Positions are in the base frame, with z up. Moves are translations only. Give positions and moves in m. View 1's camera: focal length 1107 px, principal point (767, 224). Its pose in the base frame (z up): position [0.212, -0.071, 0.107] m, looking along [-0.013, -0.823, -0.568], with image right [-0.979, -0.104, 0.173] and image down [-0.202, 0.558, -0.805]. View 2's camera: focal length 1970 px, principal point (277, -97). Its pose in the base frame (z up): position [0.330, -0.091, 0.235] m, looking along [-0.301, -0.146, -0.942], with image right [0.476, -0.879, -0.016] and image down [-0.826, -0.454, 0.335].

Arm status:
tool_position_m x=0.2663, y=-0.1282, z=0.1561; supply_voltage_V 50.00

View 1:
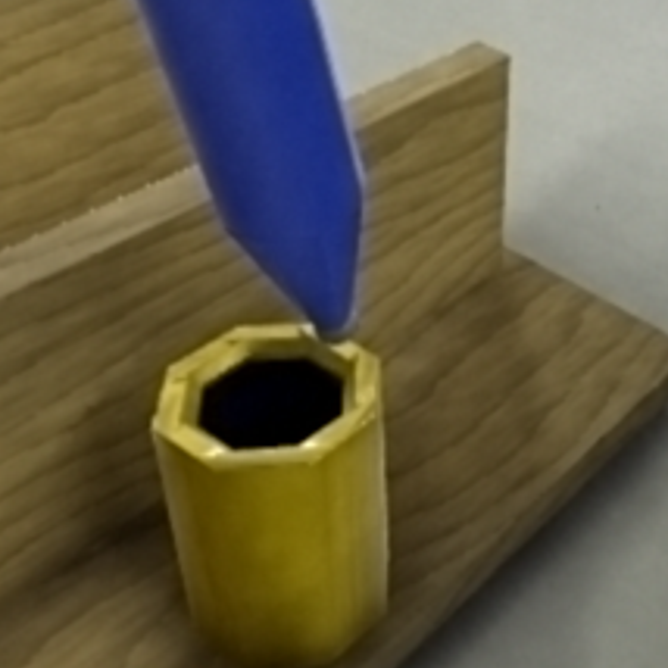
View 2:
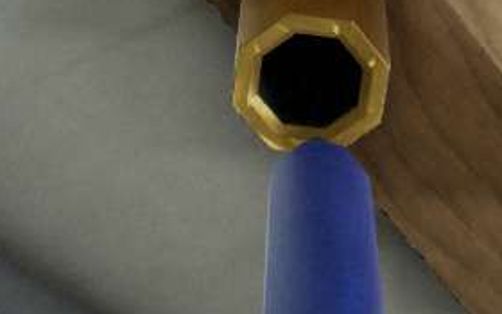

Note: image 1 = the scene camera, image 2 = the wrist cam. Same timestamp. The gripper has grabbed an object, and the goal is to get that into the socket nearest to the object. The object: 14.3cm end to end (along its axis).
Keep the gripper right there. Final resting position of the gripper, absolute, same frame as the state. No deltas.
x=0.2663, y=-0.1282, z=0.1561
